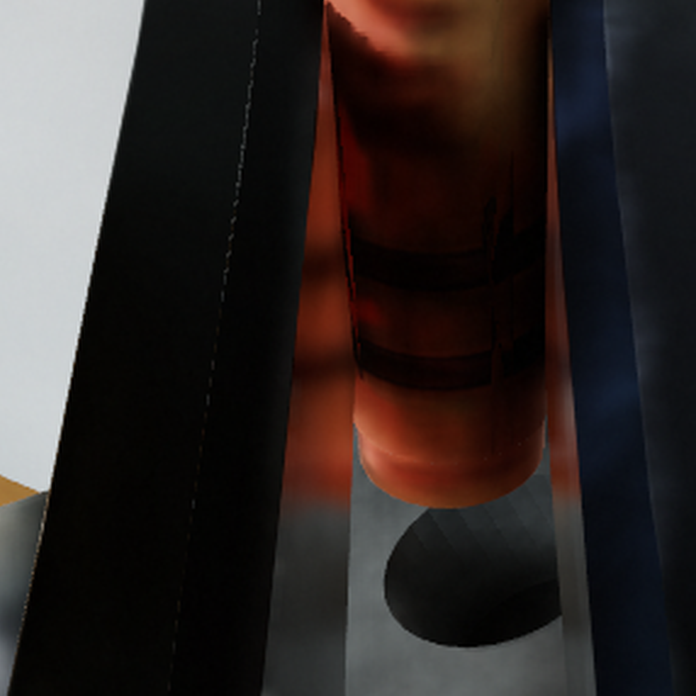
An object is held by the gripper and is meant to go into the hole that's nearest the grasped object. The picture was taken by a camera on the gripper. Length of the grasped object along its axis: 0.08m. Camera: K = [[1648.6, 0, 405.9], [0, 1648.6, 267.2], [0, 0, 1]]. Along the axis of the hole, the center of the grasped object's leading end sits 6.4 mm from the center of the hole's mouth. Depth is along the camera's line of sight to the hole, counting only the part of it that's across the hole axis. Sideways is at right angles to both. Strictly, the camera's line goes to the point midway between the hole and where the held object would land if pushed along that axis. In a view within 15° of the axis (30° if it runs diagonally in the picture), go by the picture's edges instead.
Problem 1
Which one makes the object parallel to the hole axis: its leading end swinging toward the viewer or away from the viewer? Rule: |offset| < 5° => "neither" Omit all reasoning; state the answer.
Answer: Toward
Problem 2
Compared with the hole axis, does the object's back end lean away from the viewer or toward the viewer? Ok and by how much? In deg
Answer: Toward, 10°
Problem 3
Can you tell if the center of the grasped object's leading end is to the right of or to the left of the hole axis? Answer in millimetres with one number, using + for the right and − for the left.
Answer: 1.0
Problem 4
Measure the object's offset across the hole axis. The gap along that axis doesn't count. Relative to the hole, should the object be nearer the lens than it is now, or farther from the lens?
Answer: Nearer
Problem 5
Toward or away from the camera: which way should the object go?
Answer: Toward the camera
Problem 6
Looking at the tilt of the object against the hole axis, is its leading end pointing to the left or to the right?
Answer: Left
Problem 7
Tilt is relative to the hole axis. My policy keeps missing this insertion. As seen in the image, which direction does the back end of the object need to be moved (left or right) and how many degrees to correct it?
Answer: Left, 19 degrees
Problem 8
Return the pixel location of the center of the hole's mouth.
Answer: (494, 557)
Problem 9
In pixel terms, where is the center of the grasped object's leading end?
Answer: (451, 454)
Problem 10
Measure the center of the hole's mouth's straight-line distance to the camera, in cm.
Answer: 8.9 cm
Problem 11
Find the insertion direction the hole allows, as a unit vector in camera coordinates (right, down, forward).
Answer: [0.39, 0.67, 0.63]
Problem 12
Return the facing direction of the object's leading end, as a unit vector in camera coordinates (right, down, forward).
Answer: [0.04, 0.71, 0.70]
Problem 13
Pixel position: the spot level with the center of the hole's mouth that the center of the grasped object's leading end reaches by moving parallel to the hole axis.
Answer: (495, 525)
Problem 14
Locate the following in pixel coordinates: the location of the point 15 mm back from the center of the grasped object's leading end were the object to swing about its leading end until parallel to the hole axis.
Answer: (328, 260)
